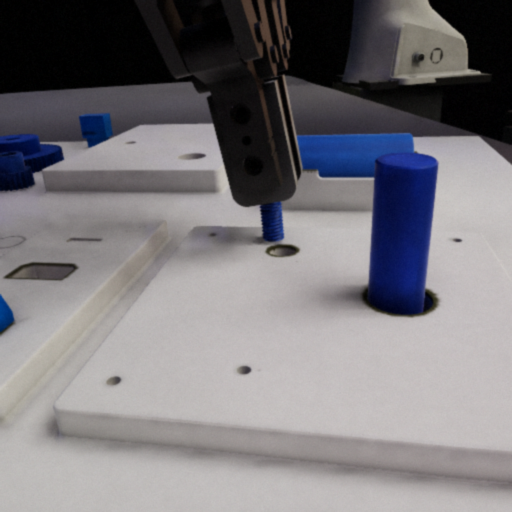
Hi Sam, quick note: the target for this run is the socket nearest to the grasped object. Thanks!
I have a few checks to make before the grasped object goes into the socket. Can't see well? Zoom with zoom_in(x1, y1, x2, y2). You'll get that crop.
zoom_in(220, 190, 320, 290)
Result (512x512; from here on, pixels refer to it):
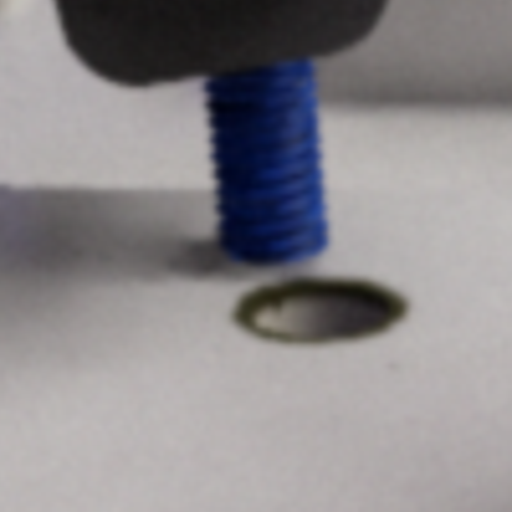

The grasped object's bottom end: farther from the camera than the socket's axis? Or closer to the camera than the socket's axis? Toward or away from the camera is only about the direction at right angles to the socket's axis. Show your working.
Leading end at (274, 247), socket at (319, 309)
Gap along the axis ≈ 0.8 mm
Pushed straight in, it lands at (274, 257)
Its miss has a component of 53.4 px farther from the camera
Scale that way ≈ 5.44 px/mm
Offset = 53.4 / 5.44 = 9.8 mm
So: farther

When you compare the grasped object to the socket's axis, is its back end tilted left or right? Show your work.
Leading end at (274, 247)
10 mm back along its center line: (261, 118)
If it were straight, that would be at (269, 117)
The difference has a component of 8.8 px left
At about 14.06 px/mm, that's 8.8 / 14.06 = 0.6 mm
Its back end leans asin(0.6 / 10) = 3° that way, so its leading end points right
So: left

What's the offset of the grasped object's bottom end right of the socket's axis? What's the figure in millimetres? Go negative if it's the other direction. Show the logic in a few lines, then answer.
Leading end at (274, 247), socket at (319, 309)
Gap along the axis ≈ 0.8 mm
Pushed straight in, it lands at (274, 257)
Its miss has a component of 43.1 px left
Scale that way ≈ 14.08 px/mm
Offset = 43.1 / 14.08 = 3.1 mm
So: -3.1

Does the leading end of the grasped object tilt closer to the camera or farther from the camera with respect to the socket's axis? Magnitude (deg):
0°

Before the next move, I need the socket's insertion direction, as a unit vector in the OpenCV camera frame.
[0.05, 0.91, 0.40]

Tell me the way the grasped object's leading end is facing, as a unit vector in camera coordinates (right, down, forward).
[0.11, 0.91, 0.41]
